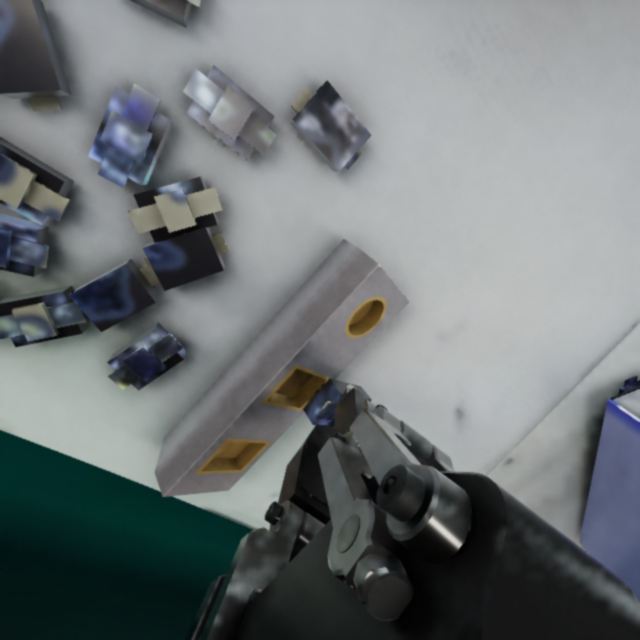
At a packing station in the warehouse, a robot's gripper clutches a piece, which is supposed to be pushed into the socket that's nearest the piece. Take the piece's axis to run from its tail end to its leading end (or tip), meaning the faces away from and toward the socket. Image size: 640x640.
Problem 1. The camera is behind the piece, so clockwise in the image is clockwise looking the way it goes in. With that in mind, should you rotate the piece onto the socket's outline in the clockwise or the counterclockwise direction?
Rotate it in the clockwise direction.

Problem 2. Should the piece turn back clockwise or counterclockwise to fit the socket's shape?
clockwise

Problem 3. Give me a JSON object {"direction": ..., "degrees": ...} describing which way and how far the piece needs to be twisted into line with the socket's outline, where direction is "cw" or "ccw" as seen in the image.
{"direction": "cw", "degrees": 7}

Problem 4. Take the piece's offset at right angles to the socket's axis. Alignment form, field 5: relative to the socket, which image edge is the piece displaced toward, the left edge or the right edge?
Right edge

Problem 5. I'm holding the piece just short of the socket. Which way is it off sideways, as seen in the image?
Right.

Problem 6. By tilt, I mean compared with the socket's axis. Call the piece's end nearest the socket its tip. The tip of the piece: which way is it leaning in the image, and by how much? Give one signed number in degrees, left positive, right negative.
-2°

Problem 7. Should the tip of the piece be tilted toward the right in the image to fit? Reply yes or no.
no

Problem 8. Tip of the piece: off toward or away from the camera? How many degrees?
Away, 3°

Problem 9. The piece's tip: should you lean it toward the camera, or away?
toward

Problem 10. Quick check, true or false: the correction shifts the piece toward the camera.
True
